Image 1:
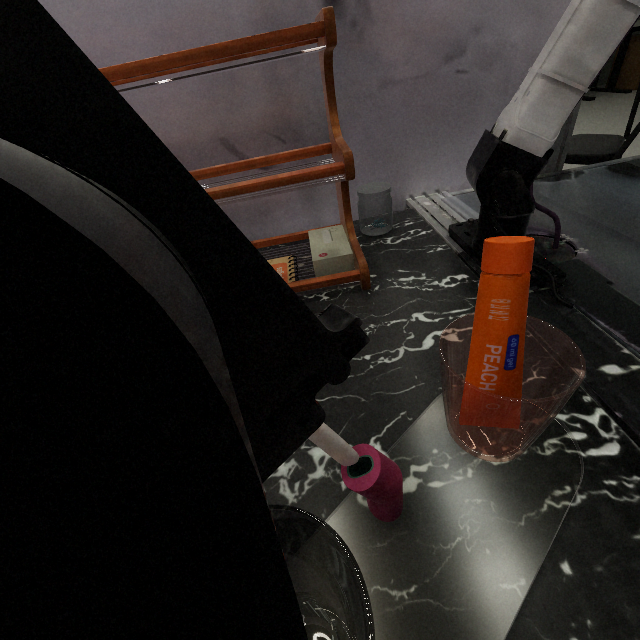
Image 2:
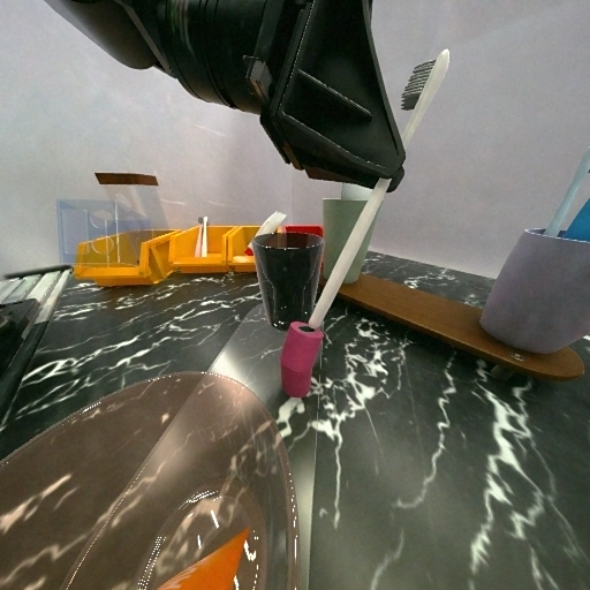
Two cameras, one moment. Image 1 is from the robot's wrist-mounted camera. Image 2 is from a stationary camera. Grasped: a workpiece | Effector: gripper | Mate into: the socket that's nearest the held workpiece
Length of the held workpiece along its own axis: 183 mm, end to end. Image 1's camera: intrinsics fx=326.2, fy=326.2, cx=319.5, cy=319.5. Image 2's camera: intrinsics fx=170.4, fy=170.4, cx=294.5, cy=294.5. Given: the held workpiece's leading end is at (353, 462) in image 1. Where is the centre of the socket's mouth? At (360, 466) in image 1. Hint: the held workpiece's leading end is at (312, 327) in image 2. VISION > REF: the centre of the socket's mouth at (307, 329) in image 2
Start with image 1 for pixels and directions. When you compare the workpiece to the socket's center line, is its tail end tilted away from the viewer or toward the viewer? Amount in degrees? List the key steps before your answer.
Leading end at (353, 462)
30 mm back along its center line: (326, 439)
If it were straight, that would be at (326, 446)
The difference has a component of 3.9 px away from the viewer
At about 1.33 px/mm, that's 3.9 / 1.33 = 2.9 mm
Its tail end leans asin(2.9 / 30) = 6° that way, so its leading end points toward the viewer
=> Away, 6°
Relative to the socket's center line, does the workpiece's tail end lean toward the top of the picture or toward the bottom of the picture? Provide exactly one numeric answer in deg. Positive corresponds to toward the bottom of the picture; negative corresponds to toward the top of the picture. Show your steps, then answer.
Leading end at (353, 462)
30 mm back along its center line: (326, 439)
If it were straight, that would be at (326, 446)
The difference has a component of 5.7 px toward the top of the picture
At about 1.8 px/mm, that's 5.7 / 1.8 = 3.2 mm
Its tail end leans asin(3.2 / 30) = 6° that way, so its leading end points toward the bottom of the picture
=> -6
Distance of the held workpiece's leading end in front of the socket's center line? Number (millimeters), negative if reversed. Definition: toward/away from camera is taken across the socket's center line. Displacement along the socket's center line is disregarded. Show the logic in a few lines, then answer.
Image 1: leading end at (353, 462), socket at (360, 466)
Image 2: leading end at (312, 327), socket at (307, 329)
Let g be the gap along the axis, d the offset away from image 1's camera, and s the offset downward in image 1
s ≈ -0.1 mm
In image 1 it looks 4.5 mm out along the axis: 0.56 g + 0.83 d = 4.5
In image 2 it looks 2.4 mm out along the axis: 0.95 g + 0.06 d + 0.31 s = 2.4
Solving: g = 2.3 mm, d = 3.9 mm
=> -3.9
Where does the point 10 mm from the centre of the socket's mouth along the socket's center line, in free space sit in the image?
(351, 461)
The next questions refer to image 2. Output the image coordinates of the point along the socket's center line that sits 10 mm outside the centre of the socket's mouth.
(310, 318)
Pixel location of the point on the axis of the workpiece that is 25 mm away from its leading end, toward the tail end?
(325, 301)
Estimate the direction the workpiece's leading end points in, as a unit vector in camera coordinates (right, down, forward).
[-0.38, 0.89, 0.25]
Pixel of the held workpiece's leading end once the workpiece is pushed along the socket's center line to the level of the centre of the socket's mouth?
(311, 330)
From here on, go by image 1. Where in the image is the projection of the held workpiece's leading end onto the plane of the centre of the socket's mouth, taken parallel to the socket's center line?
(355, 463)
